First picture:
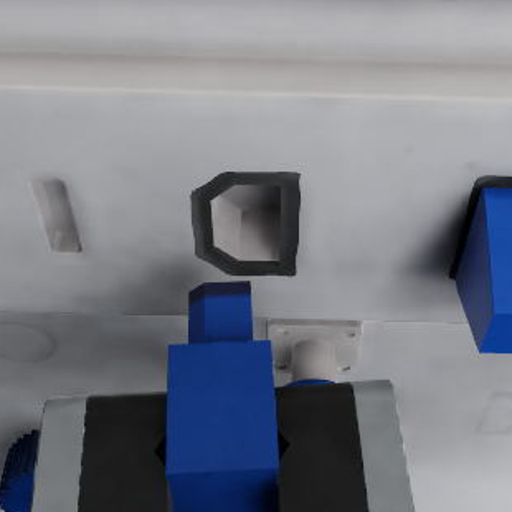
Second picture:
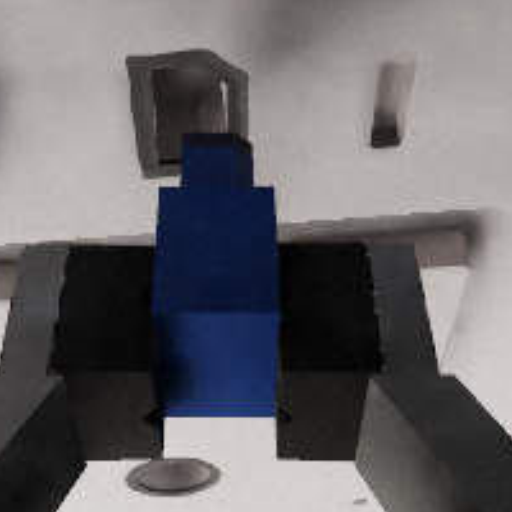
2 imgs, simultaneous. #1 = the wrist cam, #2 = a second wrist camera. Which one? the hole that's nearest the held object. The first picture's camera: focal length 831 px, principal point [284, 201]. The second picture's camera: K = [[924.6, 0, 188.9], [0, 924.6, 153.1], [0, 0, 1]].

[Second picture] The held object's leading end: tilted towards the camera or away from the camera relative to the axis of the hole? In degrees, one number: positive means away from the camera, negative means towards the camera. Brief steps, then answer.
Leading end at [218, 179]
20 mm back along its center line: [218, 319]
If it were straight, that would be at [233, 321]
The difference has a component of 2.5 px towards the camera
At about 4.94 px/mm, that's 2.5 / 4.94 = 0.5 mm
Its rear end leans asin(0.5 / 20) = 1° that way, so its leading end points away from the camera
Answer: 1

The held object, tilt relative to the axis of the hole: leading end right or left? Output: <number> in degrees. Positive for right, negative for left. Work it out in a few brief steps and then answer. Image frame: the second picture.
Leading end at [218, 179]
20 mm back along its center line: [218, 319]
If it were straight, that would be at [233, 321]
The difference has a component of 15.5 px left
At about 9.33 px/mm, that's 15.5 / 9.33 = 1.7 mm
Its rear end leans asin(1.7 / 20) = 5° that way, so its leading end points right
Answer: 5

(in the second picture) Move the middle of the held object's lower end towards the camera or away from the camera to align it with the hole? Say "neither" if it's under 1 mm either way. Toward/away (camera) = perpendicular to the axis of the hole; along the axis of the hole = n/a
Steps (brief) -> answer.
The second picture: leading end at [218, 179], hole at [190, 118]
The first picture: leading end at [221, 316], hole at [246, 226]
Let g be the gap along the axis, d the offset away from the second picture's camera, and s the offset to the right in the second picture
s ≈ 2.9 mm
In the second picture it looks 7.7 mm out along the axis: 0.72 g + 0.69 d - 0.01 s = 7.7
In the first picture it looks 12.4 mm out along the axis: 0.78 g - 0.63 d + 0.05 s = 12.4
Solving: g = 13.4 mm, d = -2.8 mm
Answer: Away

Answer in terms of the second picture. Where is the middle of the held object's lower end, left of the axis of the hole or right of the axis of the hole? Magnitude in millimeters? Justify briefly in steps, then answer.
Leading end at [218, 179], hole at [190, 118]
Gap along the axis ≈ 13.5 mm
Pushed straight in, it lands at [210, 101]
Its miss has a component of 21.7 px right
Scale that way ≈ 7.54 px/mm
Offset = 21.7 / 7.54 = 2.9 mm
Answer: Right, 2.9 mm

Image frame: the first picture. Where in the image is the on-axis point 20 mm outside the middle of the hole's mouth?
[238, 346]

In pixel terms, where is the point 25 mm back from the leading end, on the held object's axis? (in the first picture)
[225, 497]

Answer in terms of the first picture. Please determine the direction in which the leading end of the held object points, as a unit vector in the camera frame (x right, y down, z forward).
[-0.07, -0.77, 0.64]

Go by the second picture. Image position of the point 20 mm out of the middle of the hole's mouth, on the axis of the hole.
[200, 238]

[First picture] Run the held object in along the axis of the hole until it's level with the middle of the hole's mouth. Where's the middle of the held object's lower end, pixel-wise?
[227, 238]

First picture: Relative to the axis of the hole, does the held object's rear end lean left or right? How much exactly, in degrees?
Right, 5 degrees

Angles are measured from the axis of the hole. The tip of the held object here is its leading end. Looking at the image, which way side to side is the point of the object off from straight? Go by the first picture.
Left
